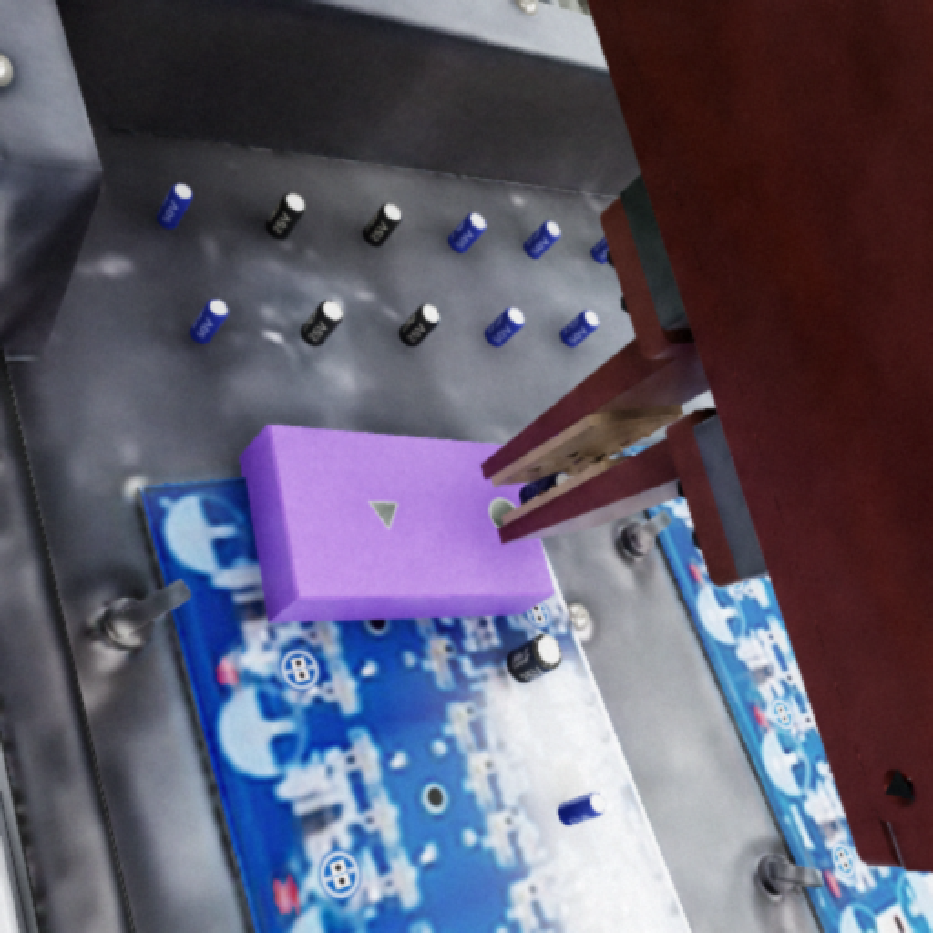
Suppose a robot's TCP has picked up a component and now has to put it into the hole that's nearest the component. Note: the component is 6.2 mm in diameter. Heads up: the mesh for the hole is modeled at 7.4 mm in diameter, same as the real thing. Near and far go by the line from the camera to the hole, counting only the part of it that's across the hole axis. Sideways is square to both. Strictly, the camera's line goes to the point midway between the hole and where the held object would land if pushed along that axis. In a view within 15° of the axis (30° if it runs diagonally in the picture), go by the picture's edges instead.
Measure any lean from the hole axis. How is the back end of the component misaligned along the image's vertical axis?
Tilted down
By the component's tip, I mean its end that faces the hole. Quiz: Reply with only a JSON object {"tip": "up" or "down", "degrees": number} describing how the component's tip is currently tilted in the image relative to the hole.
{"tip": "up", "degrees": 9}
